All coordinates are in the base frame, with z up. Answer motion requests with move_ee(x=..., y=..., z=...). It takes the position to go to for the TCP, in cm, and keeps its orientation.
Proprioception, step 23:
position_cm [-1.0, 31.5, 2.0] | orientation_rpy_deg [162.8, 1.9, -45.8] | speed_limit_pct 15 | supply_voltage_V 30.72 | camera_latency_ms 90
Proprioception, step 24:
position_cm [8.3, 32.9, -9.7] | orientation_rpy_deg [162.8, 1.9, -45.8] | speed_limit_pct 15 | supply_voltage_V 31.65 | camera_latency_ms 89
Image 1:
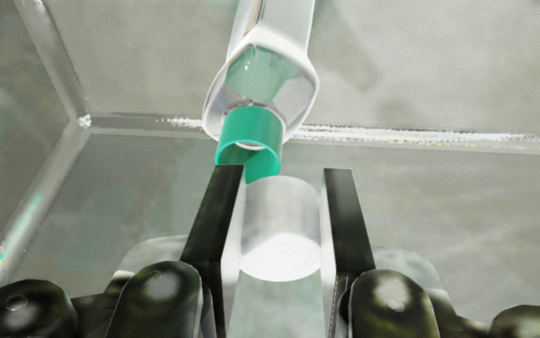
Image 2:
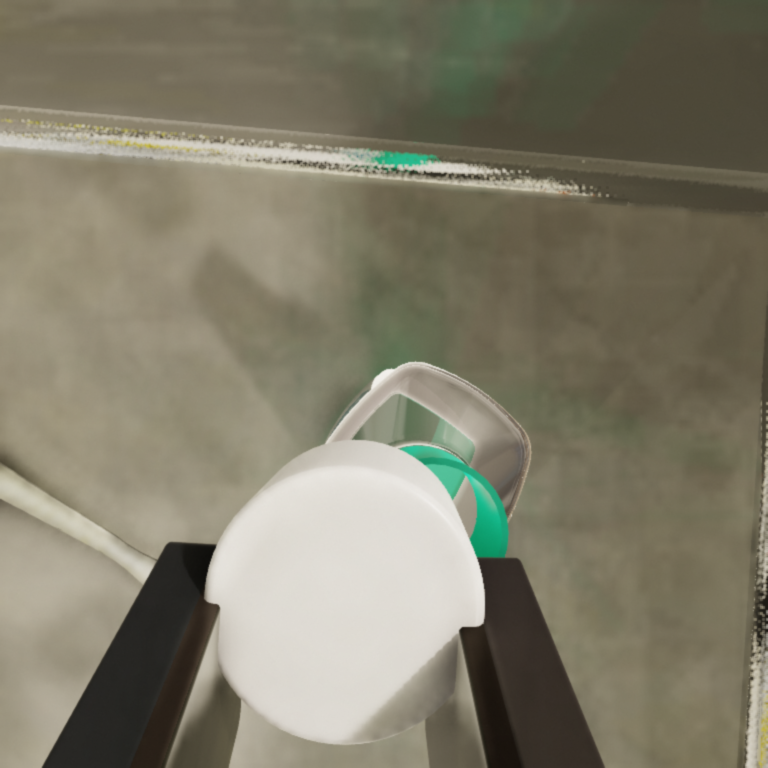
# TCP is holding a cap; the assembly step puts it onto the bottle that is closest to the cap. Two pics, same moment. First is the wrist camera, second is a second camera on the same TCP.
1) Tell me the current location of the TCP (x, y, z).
[8.3, 32.9, -9.7]
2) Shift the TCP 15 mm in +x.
move_ee(x=9.8, y=32.9, z=-9.7)
